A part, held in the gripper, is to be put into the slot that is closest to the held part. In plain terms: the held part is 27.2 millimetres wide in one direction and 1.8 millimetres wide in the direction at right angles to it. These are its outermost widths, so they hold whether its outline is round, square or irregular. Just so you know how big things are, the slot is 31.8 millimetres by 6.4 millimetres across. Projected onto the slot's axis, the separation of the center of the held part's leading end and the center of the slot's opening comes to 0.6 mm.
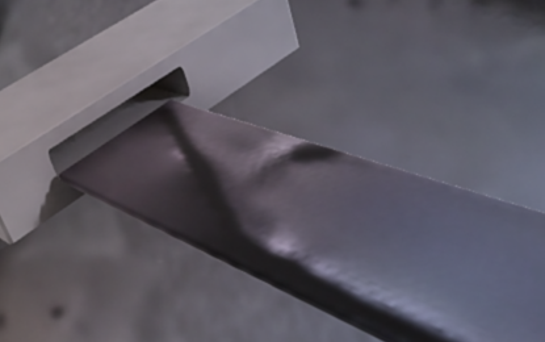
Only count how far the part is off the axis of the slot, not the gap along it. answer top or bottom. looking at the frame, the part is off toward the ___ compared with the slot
bottom

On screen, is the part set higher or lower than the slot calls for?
lower

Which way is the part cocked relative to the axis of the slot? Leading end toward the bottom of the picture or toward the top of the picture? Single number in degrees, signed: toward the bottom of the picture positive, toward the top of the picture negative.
-1

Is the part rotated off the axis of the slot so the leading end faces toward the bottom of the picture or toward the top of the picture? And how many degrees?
1 degree up

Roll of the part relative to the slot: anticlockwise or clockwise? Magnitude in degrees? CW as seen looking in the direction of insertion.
1 degree clockwise

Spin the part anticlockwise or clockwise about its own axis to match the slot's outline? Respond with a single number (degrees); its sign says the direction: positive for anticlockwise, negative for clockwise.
1

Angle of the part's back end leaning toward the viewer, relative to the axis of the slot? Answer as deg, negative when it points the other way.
-3

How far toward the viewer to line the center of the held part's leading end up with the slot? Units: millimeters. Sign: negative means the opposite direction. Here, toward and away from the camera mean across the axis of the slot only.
-1

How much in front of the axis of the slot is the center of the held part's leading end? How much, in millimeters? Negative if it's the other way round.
1

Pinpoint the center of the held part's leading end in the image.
[117, 138]

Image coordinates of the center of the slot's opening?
[123, 121]

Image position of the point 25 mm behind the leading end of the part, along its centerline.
[213, 176]

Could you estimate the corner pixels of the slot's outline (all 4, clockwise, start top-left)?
[46, 151], [181, 64], [191, 94], [59, 182]

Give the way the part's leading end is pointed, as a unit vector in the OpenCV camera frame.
[-0.62, -0.25, 0.74]

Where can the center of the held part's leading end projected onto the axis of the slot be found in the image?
[125, 122]

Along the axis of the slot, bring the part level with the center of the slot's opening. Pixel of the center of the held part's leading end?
[115, 138]
